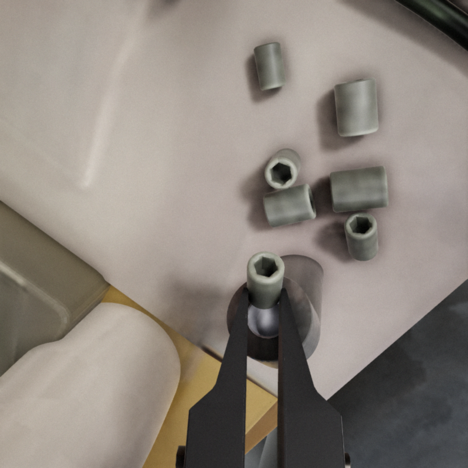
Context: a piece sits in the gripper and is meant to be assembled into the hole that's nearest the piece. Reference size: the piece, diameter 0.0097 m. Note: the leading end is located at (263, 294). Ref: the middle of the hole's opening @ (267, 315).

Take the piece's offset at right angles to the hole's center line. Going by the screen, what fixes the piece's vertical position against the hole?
Bring it lower
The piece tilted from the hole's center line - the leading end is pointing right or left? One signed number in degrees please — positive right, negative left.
-14.9
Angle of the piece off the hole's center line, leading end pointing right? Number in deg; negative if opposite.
-14.9
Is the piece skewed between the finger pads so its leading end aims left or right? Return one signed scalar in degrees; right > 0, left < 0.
0.7
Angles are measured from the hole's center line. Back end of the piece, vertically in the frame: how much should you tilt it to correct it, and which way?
11.2°, down
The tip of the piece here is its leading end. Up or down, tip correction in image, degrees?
Up 11.2°
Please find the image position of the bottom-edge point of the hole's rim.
(268, 336)
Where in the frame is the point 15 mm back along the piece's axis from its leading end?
(265, 268)
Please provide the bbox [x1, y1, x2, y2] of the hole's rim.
[248, 295, 288, 336]
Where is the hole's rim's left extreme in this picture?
(248, 317)
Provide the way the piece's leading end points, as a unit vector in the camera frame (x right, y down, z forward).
[0.03, 0.57, 0.82]
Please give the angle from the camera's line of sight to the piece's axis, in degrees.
26.7°
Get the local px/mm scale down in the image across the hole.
3.3
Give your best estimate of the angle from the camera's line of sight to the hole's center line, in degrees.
17.5°
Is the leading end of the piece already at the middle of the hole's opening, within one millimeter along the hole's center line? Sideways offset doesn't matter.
No
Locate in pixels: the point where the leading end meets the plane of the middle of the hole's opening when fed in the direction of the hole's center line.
(268, 300)
